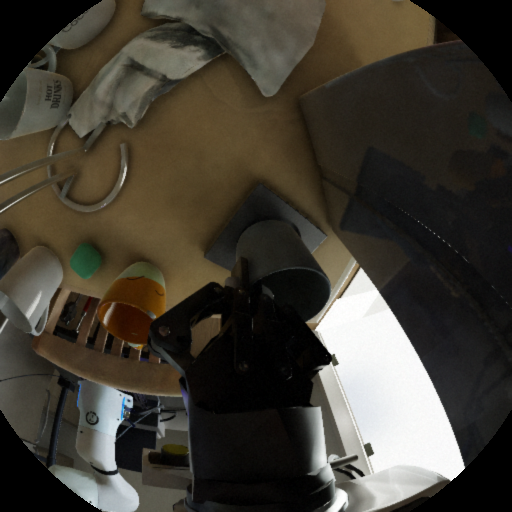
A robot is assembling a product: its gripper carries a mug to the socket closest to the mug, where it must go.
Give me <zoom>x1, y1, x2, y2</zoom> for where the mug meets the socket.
<zoom>200, 160, 370, 330</zoom>
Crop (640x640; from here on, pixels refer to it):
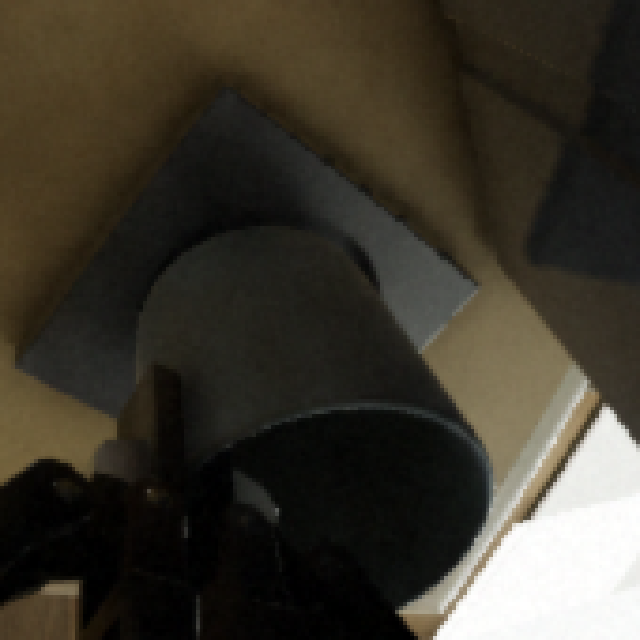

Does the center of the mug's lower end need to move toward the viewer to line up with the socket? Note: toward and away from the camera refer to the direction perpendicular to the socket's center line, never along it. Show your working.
Leading end at [257, 332], socket at [263, 325]
Gap along the axis ≈ 11.5 mm
Pushed straight in, it lands at [250, 314]
Its miss has a component of 14.5 px toward the viewer
Scale that way ≈ 2.48 px/mm
Offset = 14.5 / 2.48 = 5.8 mm
Final answer: no

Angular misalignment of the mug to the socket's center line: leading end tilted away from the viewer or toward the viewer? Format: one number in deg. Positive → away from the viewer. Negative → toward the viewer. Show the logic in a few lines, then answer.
If it were straight, the mug would be seen about 34° from end-on
It's seen about 36° from end-on
Its tail end leans 36 - 34 = 2° away from the viewer, so its leading end points toward the viewer
Final answer: -2

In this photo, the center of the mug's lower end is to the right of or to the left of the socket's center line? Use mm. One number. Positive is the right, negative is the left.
-2.8
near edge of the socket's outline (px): [222, 218]
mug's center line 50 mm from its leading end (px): [290, 435]
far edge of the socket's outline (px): [297, 414]
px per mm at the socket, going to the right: 2.9
